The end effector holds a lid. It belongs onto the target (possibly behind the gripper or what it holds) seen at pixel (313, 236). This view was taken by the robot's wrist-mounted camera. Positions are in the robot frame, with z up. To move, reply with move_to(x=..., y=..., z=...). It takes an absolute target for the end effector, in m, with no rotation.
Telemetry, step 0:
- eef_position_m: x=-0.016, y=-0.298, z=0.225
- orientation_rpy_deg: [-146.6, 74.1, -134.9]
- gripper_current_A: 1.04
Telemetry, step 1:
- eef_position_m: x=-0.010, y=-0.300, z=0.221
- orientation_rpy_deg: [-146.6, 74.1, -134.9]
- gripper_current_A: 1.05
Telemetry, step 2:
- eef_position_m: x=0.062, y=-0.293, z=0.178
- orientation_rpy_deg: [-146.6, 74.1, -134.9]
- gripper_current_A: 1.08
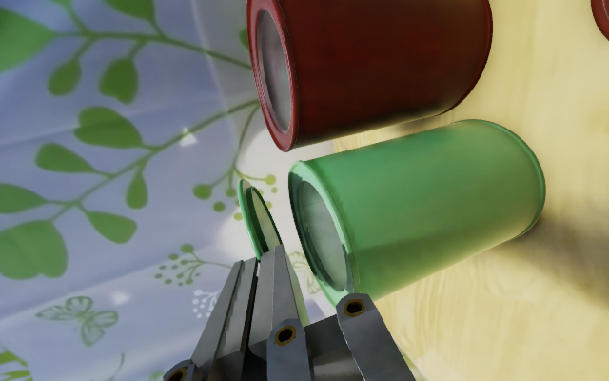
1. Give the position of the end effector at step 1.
x=-0.010, y=-0.300, z=0.221
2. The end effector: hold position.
move_to(x=0.062, y=-0.293, z=0.178)
